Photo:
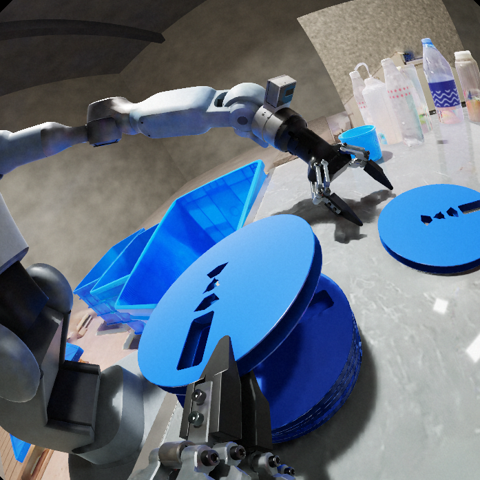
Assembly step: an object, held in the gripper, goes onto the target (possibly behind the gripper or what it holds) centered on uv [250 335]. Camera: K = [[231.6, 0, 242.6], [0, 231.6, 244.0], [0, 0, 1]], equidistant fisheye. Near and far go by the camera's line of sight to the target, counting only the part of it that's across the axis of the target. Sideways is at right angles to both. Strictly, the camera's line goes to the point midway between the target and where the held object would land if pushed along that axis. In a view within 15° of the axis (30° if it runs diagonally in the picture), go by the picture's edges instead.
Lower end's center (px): [221, 294]
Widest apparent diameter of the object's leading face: 218 px
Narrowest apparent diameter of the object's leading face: 110 px
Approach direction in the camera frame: [0.48, 0.76, 0.44]
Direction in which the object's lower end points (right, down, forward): [0.59, 0.73, 0.34]
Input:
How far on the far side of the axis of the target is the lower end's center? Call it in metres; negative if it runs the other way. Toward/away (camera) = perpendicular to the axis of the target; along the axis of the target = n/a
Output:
0.0136
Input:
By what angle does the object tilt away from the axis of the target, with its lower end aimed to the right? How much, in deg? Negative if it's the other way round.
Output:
4.9
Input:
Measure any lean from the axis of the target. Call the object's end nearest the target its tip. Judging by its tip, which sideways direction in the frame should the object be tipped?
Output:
Left
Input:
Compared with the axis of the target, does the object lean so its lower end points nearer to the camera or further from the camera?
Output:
Nearer
